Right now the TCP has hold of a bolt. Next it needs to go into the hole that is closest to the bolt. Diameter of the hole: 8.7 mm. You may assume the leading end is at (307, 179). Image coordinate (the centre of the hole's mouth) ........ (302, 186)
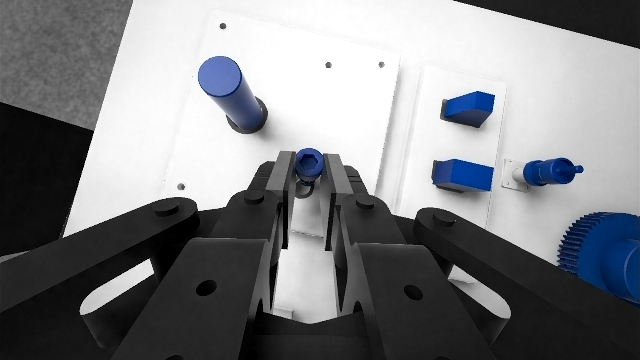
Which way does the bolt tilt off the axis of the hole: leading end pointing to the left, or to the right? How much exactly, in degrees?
1° left
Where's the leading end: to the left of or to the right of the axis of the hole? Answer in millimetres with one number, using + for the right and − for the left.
+2.8
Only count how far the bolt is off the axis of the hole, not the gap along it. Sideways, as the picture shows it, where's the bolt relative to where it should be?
Too far right
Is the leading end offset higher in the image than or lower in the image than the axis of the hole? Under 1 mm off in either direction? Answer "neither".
Higher
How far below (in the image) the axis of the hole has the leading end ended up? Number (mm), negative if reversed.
-3.9
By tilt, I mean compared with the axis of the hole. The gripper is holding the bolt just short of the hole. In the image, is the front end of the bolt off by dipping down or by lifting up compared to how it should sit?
down
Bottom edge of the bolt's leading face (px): (307, 186)
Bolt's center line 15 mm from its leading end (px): (308, 171)
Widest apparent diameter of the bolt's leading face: 16 px
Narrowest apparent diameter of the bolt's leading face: 15 px
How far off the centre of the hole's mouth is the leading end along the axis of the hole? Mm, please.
Hard to tell when looking along the axis: about 0 to 8 mm. A side view would settle it.
